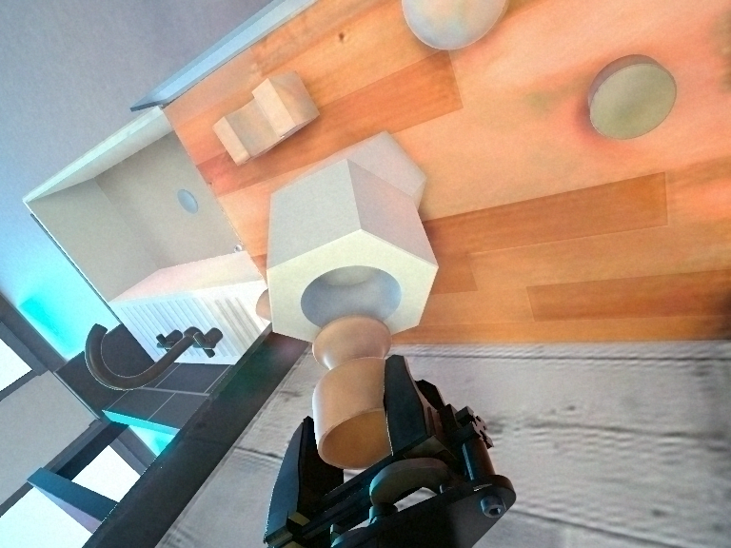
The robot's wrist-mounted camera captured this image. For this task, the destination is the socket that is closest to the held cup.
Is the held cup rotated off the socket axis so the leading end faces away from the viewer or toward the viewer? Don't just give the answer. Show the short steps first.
Leading end at (352, 344)
50 mm back along its center line: (370, 429)
If it were straight, that would be at (365, 439)
The difference has a component of 7.1 px toward the viewer
At about 0.87 px/mm, that's 7.1 / 0.87 = 8.2 mm
Its rear end leans asin(8.2 / 50) = 9° that way, so its leading end points away from the viewer
So: away
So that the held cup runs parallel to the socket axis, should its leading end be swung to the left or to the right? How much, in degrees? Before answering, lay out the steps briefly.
Leading end at (352, 344)
50 mm back along its center line: (370, 429)
If it were straight, that would be at (365, 439)
The difference has a component of 6.3 px to the right
At about 2.29 px/mm, that's 6.3 / 2.29 = 2.8 mm
Its rear end leans asin(2.8 / 50) = 3° that way, so its leading end points to the left
So: right, 3°
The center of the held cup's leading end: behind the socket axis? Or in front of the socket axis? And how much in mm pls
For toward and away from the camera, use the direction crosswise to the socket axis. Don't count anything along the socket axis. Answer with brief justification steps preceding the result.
Leading end at (352, 344), socket at (351, 301)
Gap along the axis ≈ 3.9 mm
Pushed straight in, it lands at (351, 338)
Its miss has a component of 35.7 px away from the viewer
Scale that way ≈ 1.17 px/mm
Offset = 35.7 / 1.17 = 30.5 mm
So: behind, 30.5 mm
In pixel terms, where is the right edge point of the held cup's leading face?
(391, 336)
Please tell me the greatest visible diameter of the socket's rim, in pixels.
101 px
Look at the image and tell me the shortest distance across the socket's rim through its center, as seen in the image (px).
65 px
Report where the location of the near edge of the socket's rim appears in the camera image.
(347, 266)
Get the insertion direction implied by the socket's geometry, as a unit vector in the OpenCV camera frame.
[-0.14, -0.71, 0.69]
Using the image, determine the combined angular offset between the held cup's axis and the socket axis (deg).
10°
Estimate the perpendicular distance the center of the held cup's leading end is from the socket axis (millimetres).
30.6 mm
